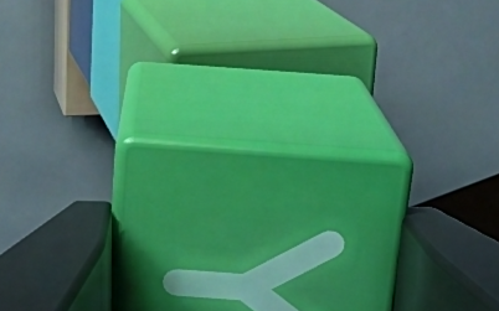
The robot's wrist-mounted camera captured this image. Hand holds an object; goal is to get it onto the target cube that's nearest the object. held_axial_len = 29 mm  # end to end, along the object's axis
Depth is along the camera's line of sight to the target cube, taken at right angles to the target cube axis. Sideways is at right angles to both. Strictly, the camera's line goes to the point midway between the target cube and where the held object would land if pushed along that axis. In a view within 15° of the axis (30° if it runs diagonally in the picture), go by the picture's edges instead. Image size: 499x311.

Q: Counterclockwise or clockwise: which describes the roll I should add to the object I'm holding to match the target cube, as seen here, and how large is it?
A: Counterclockwise, 3°.

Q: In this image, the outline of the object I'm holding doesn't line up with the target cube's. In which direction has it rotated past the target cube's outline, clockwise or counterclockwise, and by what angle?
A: Clockwise, 3°.

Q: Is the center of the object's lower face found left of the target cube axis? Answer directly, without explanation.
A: yes

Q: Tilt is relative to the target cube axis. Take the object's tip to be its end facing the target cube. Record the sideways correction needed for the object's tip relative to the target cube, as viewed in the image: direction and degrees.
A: Left, 10°

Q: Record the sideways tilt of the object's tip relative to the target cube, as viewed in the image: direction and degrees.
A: Right, 10°

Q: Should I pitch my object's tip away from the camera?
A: No.

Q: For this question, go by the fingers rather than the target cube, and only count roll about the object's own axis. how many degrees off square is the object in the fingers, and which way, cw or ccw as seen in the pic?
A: 3° cw

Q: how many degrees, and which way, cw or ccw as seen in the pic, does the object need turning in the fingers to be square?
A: 3° ccw
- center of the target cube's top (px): (271, 145)
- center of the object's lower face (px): (236, 176)
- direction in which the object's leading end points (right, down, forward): [0.04, -0.27, 0.96]
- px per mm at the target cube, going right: 7.5
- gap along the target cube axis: 6.0 mm
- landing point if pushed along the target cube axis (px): (221, 158)
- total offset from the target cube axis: 7.0 mm
